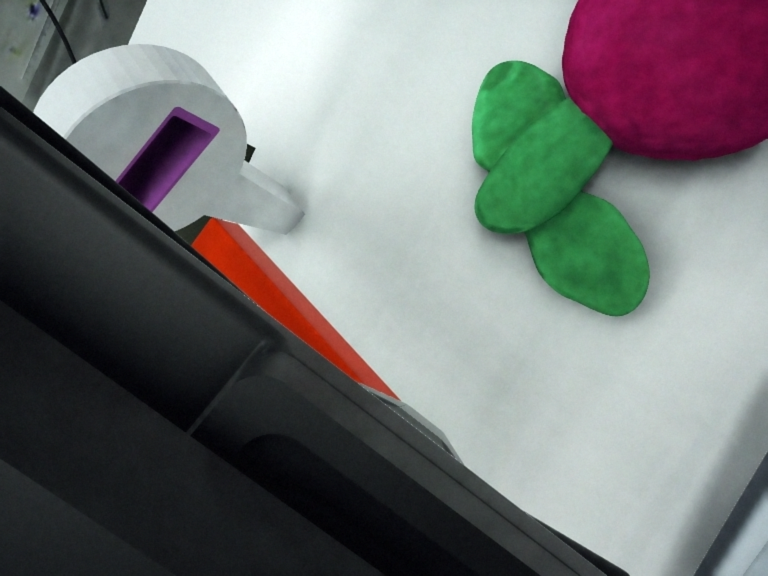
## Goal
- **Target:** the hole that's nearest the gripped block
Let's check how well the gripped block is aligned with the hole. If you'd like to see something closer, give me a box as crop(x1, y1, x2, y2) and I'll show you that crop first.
crop(70, 40, 340, 310)
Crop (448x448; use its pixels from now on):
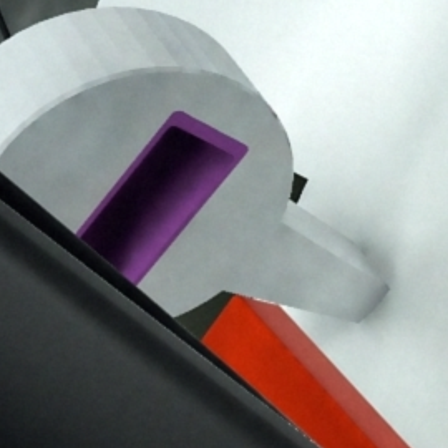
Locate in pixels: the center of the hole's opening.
(145, 214)
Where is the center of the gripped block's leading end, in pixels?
(204, 369)
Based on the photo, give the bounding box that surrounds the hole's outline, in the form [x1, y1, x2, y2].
[51, 123, 236, 295]
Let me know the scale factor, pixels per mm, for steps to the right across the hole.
6.1
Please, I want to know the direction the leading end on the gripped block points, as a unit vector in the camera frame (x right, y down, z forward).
[-0.66, -0.66, 0.36]
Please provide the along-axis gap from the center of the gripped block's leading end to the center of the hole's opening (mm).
30.8
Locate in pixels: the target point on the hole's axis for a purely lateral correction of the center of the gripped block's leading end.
(226, 339)
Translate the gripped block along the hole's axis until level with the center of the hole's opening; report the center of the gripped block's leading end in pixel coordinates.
(125, 243)
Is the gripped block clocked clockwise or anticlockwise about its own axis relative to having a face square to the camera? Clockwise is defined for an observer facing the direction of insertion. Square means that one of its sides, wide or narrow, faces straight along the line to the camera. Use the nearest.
anticlockwise
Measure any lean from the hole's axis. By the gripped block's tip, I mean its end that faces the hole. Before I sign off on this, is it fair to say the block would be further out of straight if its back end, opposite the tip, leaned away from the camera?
Yes
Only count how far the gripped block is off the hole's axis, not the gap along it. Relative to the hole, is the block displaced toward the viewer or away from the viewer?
Away from the viewer
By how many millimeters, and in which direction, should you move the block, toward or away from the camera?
3.7 mm toward the camera
